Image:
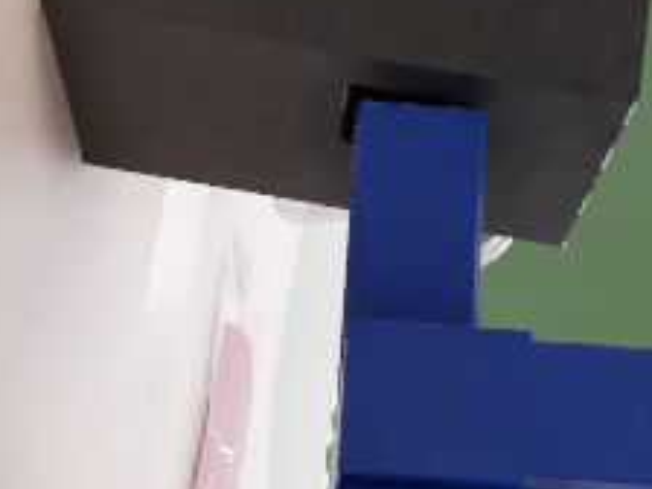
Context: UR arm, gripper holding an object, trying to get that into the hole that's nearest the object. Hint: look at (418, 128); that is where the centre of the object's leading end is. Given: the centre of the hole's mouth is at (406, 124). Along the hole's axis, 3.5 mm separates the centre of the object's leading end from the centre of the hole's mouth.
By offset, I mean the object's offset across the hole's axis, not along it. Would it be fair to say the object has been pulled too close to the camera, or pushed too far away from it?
pulled
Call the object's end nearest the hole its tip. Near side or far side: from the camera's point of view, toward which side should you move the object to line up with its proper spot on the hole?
Far side
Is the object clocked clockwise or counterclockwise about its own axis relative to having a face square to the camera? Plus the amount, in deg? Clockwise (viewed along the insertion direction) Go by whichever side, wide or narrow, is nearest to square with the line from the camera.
4° clockwise
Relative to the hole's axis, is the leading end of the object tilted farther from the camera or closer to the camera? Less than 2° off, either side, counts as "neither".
neither
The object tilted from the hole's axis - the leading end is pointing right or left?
Left
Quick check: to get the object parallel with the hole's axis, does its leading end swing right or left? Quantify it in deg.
6° right
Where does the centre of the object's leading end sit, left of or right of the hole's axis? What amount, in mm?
1.8 mm right
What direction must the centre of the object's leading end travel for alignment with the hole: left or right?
Left
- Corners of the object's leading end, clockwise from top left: (357, 95), (488, 104), (474, 159), (353, 151)
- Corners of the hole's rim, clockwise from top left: (345, 82), (479, 105), (462, 163), (339, 141)
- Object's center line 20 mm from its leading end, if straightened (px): (397, 253)
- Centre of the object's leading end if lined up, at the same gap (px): (403, 145)
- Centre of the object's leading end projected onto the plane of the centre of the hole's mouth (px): (421, 107)
